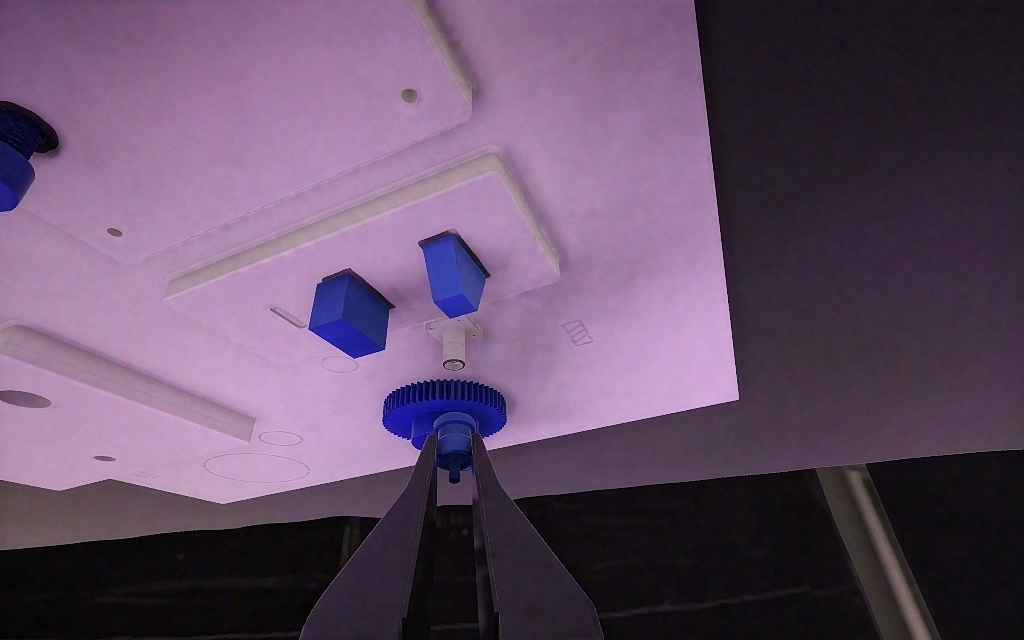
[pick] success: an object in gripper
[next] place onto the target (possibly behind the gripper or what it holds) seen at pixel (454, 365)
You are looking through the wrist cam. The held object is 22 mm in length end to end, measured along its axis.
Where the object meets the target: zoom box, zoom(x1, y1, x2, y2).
zoom(330, 310, 560, 540)
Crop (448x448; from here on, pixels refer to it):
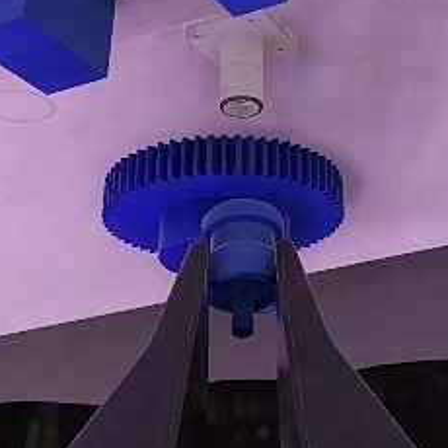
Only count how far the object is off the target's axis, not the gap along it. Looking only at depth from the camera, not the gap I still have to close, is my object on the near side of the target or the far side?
It's on the far side.
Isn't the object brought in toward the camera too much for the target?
No
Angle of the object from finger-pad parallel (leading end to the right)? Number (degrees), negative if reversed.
0
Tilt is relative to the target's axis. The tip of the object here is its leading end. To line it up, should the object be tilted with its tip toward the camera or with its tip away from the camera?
Tilt it 13° with its tip toward the camera.
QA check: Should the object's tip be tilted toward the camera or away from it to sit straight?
The tip should be tilted 13° toward the camera.
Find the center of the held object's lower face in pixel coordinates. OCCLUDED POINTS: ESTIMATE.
(243, 220)
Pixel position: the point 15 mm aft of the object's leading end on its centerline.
(243, 294)
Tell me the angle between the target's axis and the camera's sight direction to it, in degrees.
62 degrees
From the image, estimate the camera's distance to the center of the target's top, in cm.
19.0 cm
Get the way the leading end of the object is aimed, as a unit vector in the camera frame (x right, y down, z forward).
[-0.08, -0.70, 0.71]
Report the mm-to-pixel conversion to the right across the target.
5.2
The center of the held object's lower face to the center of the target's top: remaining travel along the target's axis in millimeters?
21.3 mm
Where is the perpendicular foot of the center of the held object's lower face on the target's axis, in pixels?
(241, 213)
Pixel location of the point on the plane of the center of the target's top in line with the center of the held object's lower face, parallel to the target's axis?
(243, 117)
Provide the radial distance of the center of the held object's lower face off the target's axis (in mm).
3.6 mm
